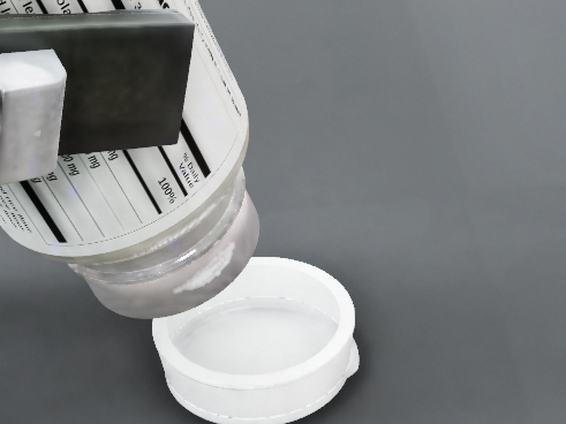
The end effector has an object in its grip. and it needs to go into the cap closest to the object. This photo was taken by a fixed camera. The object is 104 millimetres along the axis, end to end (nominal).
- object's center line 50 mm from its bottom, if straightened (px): x=144, y=19
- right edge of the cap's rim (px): x=340, y=308
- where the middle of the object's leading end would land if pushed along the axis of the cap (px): x=184, y=327
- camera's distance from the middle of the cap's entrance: 33.8 cm
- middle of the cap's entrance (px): x=253, y=317
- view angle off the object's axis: 47.8°
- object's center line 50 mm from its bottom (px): x=64, y=59
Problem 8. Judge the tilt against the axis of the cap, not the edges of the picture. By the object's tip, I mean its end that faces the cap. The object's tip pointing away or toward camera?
away
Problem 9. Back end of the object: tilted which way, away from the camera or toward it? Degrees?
Toward the camera, 8.1°
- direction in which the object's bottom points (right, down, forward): [0.25, 0.61, 0.75]
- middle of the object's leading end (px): x=173, y=247
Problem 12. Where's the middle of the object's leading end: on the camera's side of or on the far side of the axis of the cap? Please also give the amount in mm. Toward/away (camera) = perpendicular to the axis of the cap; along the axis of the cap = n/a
camera's side, 1 mm
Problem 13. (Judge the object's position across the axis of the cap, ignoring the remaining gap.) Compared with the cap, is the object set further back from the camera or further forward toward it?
Further forward
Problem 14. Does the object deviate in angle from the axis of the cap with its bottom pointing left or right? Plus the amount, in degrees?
right, 16.3°
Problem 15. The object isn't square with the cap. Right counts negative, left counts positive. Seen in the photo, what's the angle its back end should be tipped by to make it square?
-16.3°
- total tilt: 18.2°
